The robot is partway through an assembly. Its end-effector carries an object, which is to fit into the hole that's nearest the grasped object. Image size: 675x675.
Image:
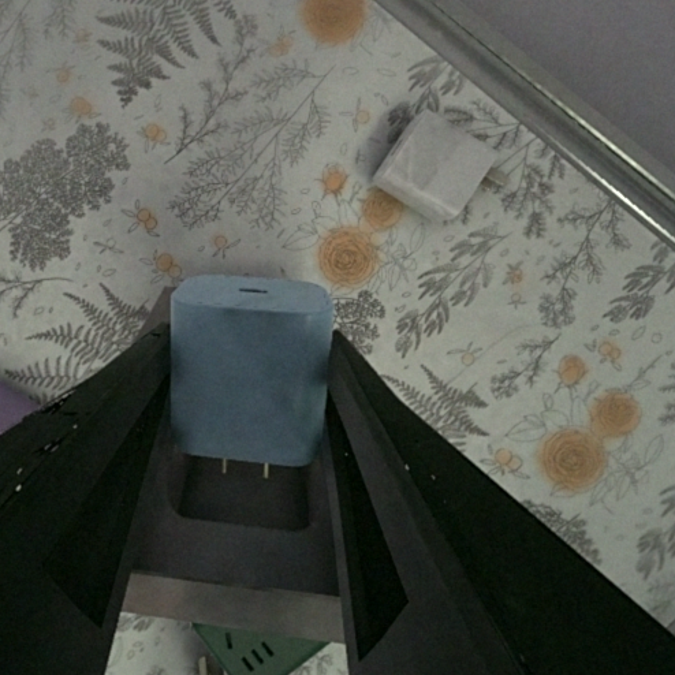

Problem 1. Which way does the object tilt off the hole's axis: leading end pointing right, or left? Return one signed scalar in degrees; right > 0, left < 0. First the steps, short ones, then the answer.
Leading end at (245, 468)
50 mm back along its center line: (252, 315)
If it were straight, that would be at (249, 352)
The difference has a component of 2.1 px right
At about 3.89 px/mm, that's 2.1 / 3.89 = 0.5 mm
Its back end leans asin(0.5 / 50) = 1° that way, so its leading end points left
Answer: -1
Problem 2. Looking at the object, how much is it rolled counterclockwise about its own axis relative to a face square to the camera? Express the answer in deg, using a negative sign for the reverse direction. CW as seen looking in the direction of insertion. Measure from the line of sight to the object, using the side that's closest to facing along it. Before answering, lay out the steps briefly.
Across its leading end, its midline runs from (222, 465) to (268, 471)
Square to the camera, that would run from (222, 467) to (268, 470)
So it's rolled about 4° clockwise
Answer: -4
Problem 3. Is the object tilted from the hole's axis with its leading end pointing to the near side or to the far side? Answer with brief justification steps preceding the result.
Leading end at (245, 468)
50 mm back along its center line: (252, 315)
If it were straight, that would be at (249, 352)
The difference has a component of 43.7 px to the far side
At about 2.81 px/mm, that's 43.7 / 2.81 = 15.6 mm
Its back end leans asin(15.6 / 50) = 18° that way, so its leading end points to the near side
Answer: near side
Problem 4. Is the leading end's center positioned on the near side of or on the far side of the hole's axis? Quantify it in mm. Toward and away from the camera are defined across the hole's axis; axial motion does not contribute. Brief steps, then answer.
Leading end at (245, 468), hole at (245, 460)
Gap along the axis ≈ 0.9 mm
Pushed straight in, it lands at (245, 470)
Its miss has a component of 9.7 px to the near side
Scale that way ≈ 3.53 px/mm
Offset = 9.7 / 3.53 = 2.7 mm
Answer: 2.7 mm to the near side
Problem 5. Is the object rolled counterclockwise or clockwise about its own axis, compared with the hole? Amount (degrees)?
1 degree clockwise
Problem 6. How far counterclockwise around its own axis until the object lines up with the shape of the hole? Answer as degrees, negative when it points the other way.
+1
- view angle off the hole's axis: 27 degrees
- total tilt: 18 degrees
